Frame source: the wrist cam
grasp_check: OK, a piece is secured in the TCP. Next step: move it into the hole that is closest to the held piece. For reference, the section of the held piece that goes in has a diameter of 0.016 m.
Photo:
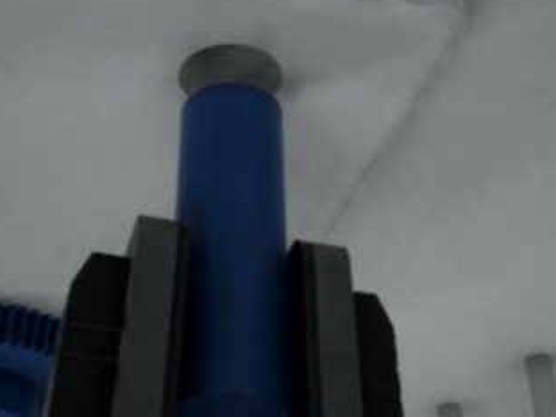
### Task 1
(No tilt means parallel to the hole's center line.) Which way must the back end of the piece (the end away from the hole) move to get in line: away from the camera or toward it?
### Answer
Away from the camera
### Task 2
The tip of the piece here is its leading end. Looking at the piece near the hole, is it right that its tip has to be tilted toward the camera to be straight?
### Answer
Yes
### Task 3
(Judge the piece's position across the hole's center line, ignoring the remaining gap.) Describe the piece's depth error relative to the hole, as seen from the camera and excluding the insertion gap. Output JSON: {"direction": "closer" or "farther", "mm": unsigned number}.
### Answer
{"direction": "closer", "mm": 1.8}
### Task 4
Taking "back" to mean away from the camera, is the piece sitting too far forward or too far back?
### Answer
too far forward
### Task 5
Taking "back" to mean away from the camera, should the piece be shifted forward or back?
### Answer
back
